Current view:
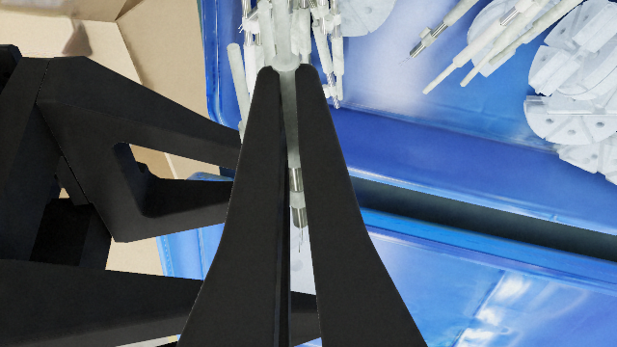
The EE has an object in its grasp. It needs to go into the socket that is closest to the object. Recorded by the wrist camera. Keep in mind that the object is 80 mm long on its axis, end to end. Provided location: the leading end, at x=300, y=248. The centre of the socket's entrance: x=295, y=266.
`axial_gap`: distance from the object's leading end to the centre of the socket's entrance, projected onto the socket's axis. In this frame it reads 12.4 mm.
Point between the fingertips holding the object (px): x=288, y=76
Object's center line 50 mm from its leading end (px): x=285, y=100
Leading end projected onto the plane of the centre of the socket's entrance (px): x=304, y=274
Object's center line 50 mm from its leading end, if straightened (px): x=278, y=97
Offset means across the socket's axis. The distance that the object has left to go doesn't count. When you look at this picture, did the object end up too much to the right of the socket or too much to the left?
right
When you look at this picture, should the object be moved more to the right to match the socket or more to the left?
left
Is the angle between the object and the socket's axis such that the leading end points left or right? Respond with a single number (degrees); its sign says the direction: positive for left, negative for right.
1.2
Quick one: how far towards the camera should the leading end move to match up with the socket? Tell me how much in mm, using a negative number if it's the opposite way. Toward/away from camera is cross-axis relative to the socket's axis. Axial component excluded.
-3
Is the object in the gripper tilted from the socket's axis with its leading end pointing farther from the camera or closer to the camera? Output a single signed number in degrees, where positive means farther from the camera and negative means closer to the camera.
1.1
